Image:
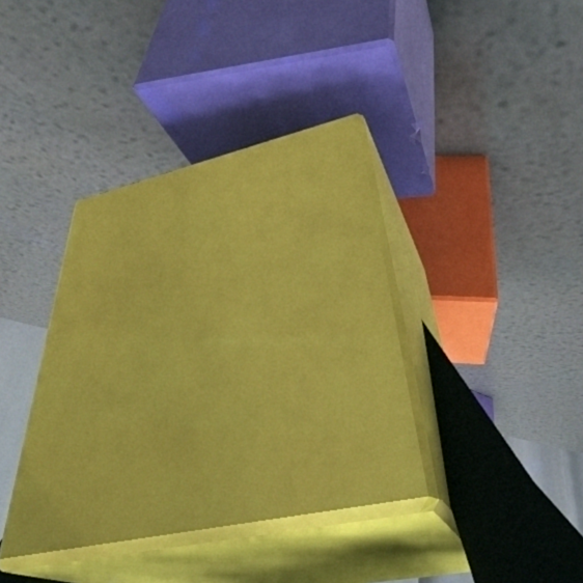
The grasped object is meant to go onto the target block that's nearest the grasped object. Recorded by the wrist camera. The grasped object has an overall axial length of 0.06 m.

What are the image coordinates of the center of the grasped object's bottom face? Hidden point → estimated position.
(266, 236)
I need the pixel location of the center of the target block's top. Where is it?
(292, 146)
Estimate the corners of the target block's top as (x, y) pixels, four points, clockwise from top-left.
(128, 87), (393, 39), (436, 197), (226, 215)
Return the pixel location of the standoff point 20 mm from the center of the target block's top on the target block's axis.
(280, 223)
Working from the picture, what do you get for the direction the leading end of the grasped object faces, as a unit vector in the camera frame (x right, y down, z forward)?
[-0.06, -0.77, 0.64]
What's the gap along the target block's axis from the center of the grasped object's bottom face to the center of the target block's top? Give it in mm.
20 mm
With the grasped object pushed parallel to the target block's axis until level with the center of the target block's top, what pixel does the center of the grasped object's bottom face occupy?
(280, 160)
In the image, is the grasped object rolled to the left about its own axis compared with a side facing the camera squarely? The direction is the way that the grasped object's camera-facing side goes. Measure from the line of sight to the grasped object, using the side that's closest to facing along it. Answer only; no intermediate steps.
Yes
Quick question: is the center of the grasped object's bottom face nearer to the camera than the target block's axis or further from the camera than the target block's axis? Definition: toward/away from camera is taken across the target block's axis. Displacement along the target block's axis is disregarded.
Further
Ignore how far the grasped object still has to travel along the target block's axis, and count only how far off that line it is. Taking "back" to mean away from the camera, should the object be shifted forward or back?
forward
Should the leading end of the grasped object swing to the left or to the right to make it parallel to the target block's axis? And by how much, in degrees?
Right, 10.1°
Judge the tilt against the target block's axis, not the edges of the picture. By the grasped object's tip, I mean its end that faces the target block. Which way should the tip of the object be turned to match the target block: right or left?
Right
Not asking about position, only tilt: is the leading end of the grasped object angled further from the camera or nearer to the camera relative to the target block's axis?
Further
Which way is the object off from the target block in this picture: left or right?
left
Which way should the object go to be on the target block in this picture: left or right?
right
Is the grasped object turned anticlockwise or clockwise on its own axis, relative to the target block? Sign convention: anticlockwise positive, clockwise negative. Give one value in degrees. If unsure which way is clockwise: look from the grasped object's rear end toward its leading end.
1.4
